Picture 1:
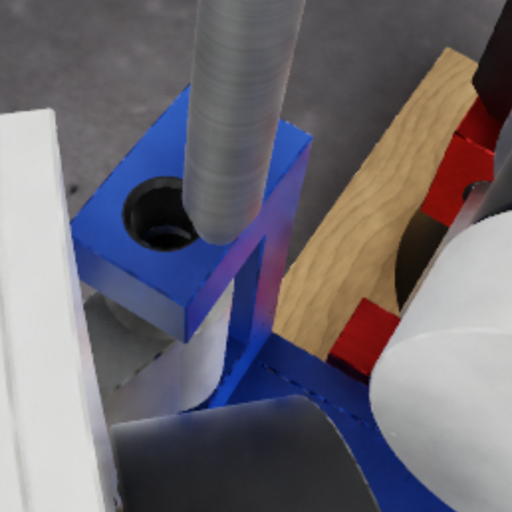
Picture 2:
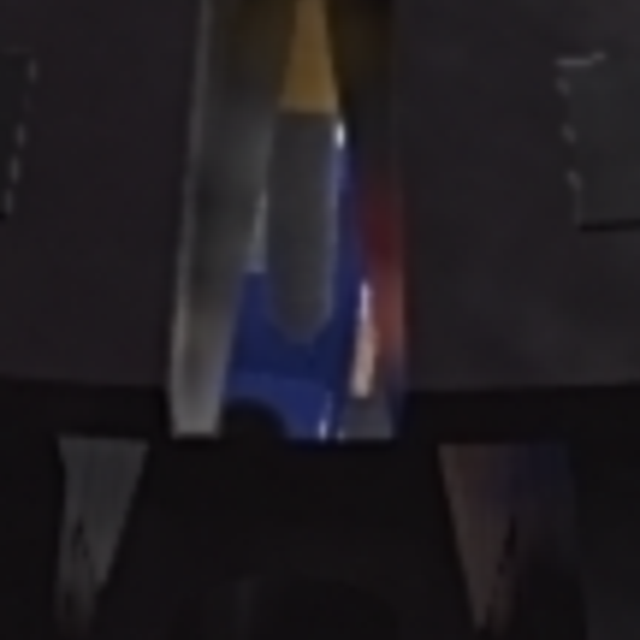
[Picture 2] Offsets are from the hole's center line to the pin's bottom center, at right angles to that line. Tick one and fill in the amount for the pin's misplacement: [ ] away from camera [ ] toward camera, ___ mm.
Away from camera, 7.9 mm
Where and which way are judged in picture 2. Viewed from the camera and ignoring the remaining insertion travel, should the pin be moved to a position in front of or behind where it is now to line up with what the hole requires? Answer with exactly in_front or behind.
in_front
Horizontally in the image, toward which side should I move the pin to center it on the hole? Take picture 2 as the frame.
The left.
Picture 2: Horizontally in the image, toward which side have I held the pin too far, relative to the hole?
The right.
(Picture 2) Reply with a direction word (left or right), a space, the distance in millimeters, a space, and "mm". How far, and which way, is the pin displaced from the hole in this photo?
right 6.0 mm
